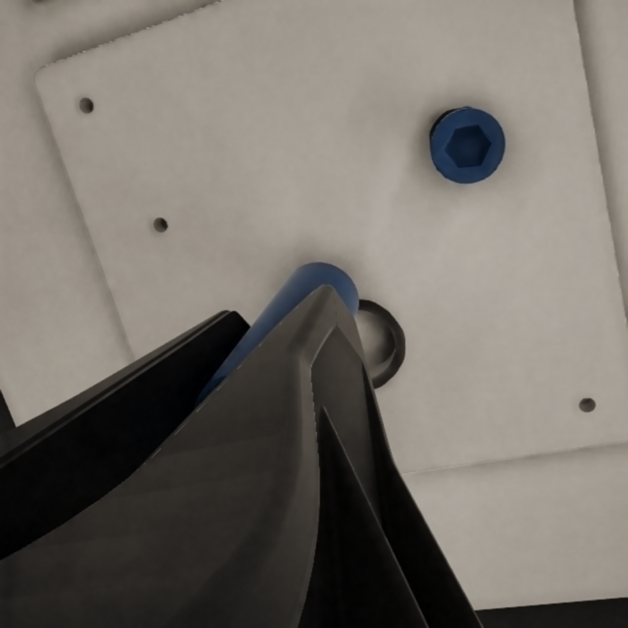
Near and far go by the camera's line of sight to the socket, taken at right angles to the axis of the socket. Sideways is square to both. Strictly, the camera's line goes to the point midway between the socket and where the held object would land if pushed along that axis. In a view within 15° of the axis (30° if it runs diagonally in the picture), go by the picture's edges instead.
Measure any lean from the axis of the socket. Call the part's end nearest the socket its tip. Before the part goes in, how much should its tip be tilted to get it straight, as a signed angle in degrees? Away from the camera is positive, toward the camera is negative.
+6°

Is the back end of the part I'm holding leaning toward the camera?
No.

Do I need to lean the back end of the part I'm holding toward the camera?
Yes.

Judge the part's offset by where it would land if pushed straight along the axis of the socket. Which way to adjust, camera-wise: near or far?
Far.

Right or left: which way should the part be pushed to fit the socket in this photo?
It should be pushed to the right.
